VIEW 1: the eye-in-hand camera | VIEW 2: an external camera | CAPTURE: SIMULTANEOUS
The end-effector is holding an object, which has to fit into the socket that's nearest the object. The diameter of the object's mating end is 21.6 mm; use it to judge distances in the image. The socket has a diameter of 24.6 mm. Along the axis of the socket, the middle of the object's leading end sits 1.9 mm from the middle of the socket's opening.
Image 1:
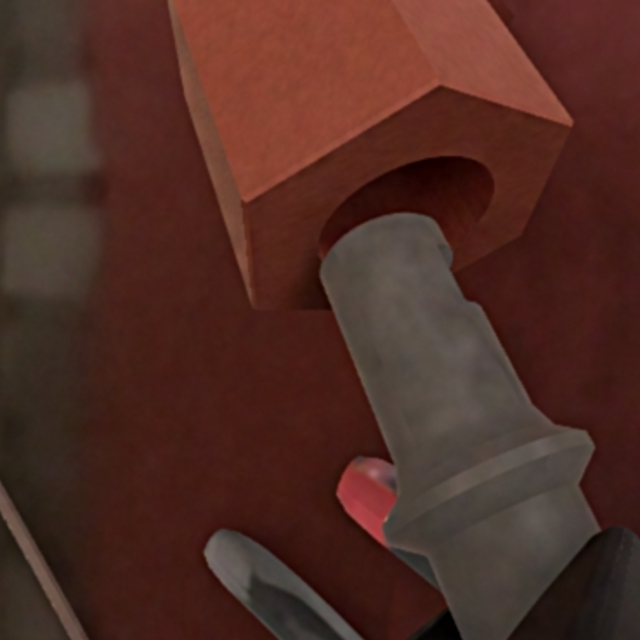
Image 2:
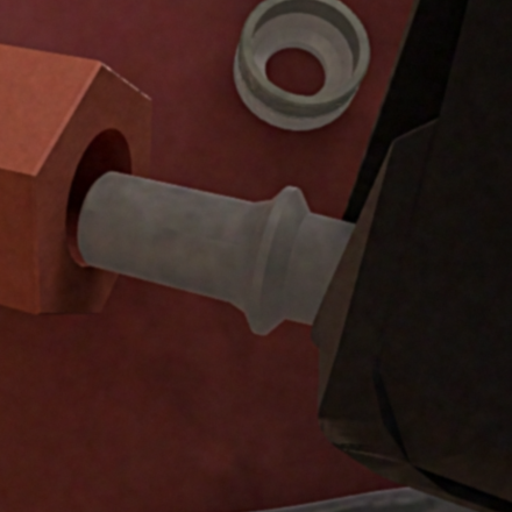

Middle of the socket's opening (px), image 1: (408, 221)
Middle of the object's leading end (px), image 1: (378, 248)
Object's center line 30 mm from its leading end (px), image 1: (481, 473)
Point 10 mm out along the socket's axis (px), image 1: (439, 285)
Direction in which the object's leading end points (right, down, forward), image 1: [-0.38, -0.79, 0.49]
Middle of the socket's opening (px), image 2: (101, 198)
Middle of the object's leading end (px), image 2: (97, 217)
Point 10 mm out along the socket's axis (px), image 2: (153, 209)
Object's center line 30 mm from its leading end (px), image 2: (267, 258)
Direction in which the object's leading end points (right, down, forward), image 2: [-0.93, -0.22, 0.30]
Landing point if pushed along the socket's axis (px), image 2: (87, 215)
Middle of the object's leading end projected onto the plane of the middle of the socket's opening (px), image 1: (372, 236)
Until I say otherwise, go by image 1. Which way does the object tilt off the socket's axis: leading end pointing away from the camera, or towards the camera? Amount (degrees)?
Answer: 0°
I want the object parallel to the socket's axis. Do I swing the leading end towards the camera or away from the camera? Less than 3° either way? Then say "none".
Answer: none
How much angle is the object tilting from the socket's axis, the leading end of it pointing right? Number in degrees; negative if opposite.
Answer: 0
